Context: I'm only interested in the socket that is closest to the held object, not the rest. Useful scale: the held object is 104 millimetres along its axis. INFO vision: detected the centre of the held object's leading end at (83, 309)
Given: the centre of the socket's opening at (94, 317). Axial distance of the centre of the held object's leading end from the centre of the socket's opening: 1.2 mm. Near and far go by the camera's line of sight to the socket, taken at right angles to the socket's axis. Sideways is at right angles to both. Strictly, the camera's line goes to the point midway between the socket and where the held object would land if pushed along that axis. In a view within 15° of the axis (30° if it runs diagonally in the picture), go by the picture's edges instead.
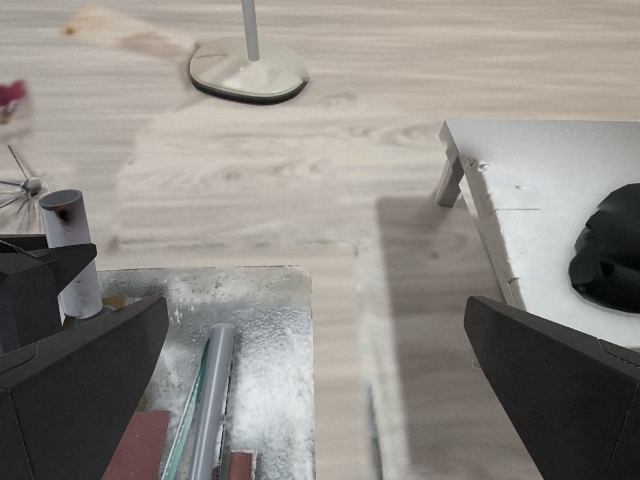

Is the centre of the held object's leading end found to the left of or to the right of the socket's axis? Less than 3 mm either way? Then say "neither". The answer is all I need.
left
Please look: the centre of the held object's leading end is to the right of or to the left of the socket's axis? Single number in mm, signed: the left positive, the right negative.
6.5
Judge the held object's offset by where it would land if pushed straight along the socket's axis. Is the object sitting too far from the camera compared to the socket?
Yes
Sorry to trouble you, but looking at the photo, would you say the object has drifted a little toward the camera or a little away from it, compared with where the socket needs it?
away
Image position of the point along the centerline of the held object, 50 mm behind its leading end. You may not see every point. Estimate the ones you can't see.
(73, 257)
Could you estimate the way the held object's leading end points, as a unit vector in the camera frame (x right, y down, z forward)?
[-0.07, 0.92, 0.38]
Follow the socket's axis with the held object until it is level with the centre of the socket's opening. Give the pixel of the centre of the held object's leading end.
(83, 310)
